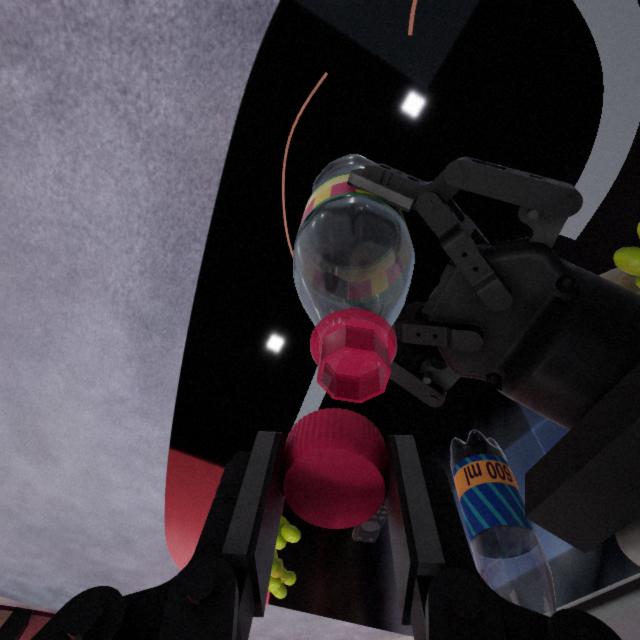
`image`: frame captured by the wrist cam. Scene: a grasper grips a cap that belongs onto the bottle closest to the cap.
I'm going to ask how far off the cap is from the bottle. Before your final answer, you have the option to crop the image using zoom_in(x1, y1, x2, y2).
zoom_in(200, 300, 450, 550)
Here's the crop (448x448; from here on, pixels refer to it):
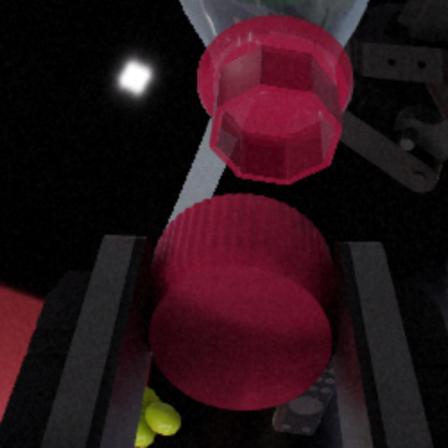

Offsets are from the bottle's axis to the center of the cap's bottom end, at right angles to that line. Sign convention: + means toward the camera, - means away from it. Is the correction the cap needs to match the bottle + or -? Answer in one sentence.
The correction is +.

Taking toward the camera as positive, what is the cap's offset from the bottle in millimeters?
-11 mm

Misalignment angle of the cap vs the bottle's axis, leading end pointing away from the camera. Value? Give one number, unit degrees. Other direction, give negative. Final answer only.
13

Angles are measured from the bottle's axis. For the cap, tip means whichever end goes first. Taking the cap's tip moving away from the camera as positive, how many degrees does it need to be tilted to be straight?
-13°
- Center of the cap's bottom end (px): (242, 270)
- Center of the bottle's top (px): (275, 137)
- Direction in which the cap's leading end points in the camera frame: [0.06, -0.34, 0.94]
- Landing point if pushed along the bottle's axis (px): (245, 180)
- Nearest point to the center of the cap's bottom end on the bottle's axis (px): (276, 225)
